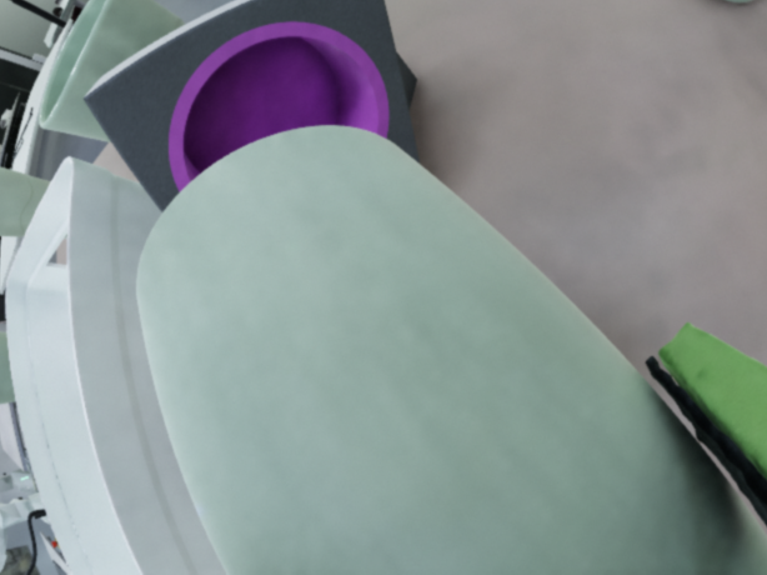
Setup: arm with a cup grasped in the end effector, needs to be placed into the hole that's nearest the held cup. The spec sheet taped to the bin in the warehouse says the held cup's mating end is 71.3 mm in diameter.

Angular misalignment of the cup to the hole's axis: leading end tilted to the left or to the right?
left
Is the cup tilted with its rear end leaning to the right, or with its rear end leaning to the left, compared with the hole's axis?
right
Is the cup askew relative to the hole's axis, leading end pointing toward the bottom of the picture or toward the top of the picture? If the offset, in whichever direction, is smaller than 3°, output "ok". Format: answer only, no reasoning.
up
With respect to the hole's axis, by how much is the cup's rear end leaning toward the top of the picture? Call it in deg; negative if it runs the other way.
-13.7
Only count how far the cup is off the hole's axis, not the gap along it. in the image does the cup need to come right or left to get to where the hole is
right
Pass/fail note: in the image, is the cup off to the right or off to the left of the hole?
Off to the left
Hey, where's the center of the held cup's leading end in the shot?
[286, 257]
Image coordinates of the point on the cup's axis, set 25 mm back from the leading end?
[344, 351]
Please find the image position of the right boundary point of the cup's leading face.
[408, 204]
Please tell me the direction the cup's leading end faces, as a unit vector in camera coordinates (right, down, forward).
[-0.56, -0.73, 0.40]
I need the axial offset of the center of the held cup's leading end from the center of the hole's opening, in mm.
57
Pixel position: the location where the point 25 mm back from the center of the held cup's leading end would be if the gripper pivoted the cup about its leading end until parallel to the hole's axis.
[336, 338]
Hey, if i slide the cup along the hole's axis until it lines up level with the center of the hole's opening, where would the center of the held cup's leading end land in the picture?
[232, 161]
